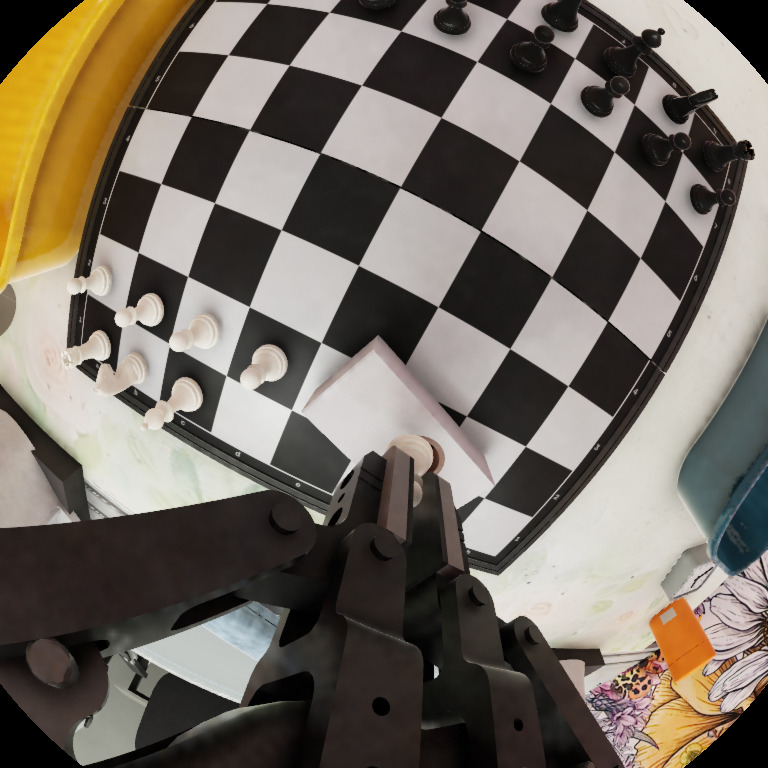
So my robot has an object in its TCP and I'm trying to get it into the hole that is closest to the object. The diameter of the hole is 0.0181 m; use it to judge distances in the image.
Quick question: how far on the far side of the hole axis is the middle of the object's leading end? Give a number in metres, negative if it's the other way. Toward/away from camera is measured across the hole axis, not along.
-0.0119

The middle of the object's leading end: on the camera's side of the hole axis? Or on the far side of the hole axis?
Camera's side

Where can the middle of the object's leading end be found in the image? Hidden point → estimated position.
(409, 453)

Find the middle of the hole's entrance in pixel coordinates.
(416, 460)

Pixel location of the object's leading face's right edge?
(432, 453)

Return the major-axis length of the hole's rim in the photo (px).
46

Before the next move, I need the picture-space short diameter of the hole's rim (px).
38

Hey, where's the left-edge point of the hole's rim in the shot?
(393, 461)

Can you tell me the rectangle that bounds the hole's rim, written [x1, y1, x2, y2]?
[393, 440, 439, 478]

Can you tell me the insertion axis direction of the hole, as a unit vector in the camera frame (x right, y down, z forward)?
[0.05, -0.35, 0.93]

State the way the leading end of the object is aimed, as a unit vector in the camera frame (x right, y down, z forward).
[0.08, -0.35, 0.93]

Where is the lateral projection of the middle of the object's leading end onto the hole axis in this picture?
(417, 481)

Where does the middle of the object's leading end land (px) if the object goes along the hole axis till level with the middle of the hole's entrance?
(408, 434)
